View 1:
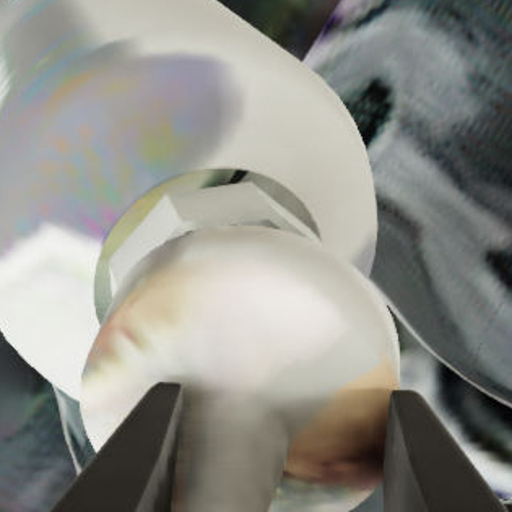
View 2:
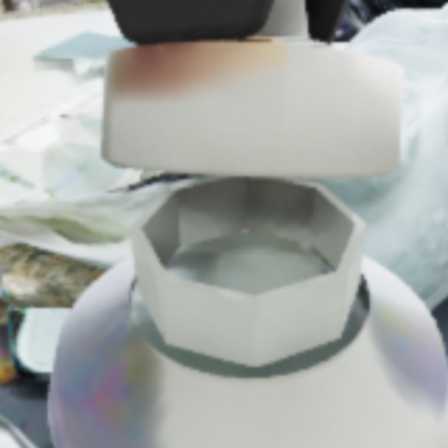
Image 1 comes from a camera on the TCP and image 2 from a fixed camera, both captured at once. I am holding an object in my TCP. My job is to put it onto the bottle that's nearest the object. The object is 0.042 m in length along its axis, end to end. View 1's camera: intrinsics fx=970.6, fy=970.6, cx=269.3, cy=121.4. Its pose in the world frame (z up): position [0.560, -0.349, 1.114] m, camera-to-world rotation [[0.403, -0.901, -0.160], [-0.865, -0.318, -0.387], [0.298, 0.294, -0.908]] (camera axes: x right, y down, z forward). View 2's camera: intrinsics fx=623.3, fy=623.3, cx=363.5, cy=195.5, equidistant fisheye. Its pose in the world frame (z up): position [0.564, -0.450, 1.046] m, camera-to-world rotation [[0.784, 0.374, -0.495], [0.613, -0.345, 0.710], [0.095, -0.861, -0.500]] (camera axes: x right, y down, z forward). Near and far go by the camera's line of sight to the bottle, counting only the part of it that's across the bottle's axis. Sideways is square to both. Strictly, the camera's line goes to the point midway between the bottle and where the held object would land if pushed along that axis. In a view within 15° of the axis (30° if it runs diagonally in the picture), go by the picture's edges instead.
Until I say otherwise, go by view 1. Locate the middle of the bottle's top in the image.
[232, 316]

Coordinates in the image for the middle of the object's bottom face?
[251, 347]

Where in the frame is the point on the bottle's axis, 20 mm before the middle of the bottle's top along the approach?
[278, 398]

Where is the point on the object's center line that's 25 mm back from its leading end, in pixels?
[219, 501]

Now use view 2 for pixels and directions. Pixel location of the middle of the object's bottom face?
[249, 167]

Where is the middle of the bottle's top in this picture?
[248, 225]

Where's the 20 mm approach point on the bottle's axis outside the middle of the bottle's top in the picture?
[250, 81]

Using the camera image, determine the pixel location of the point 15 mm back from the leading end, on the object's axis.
[255, 47]

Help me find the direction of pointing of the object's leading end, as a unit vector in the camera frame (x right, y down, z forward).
[-0.05, 0.99, 0.09]

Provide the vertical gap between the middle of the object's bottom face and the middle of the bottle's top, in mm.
9 mm

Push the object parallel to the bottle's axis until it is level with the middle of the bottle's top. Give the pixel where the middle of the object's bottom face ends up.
[249, 226]

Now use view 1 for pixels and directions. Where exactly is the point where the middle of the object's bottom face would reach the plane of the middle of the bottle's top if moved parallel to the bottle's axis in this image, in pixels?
[233, 314]

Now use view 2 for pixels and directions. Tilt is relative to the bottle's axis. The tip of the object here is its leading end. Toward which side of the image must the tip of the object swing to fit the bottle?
Right

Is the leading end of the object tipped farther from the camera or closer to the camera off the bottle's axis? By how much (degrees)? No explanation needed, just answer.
closer, 25 degrees

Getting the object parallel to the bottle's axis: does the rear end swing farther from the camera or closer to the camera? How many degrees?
closer, 25 degrees

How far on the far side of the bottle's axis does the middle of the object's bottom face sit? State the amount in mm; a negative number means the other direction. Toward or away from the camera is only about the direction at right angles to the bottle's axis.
0
